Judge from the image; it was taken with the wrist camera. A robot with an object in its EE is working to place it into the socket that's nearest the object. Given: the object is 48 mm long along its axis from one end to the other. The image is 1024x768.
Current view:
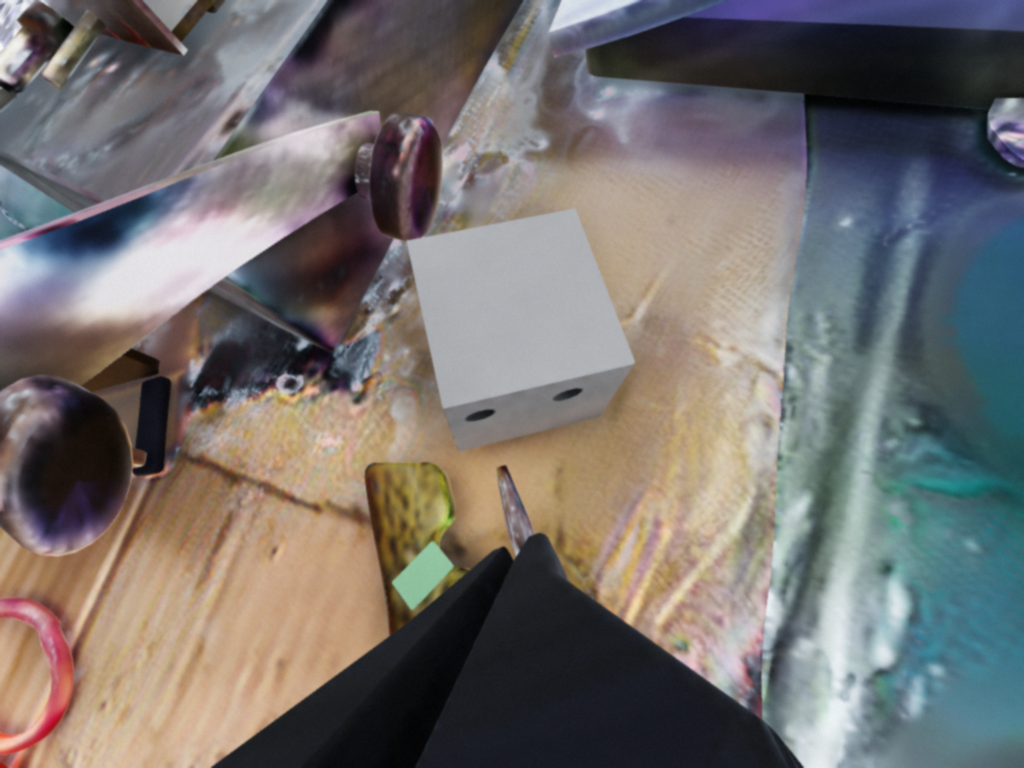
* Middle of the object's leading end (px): (500, 466)
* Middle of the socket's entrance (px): (480, 415)
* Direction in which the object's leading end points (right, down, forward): [-0.29, -0.83, 0.47]
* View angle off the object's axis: 71°
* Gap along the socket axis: 13.9 mm
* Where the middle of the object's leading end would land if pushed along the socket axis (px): (486, 411)
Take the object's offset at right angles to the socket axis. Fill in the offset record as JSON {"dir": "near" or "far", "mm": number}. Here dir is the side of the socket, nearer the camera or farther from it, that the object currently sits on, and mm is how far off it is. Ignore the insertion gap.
{"dir": "near", "mm": 2.0}
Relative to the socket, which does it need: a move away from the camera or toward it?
away
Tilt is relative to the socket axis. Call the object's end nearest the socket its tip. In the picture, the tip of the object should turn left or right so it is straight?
right
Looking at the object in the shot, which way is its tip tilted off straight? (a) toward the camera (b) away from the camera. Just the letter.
b
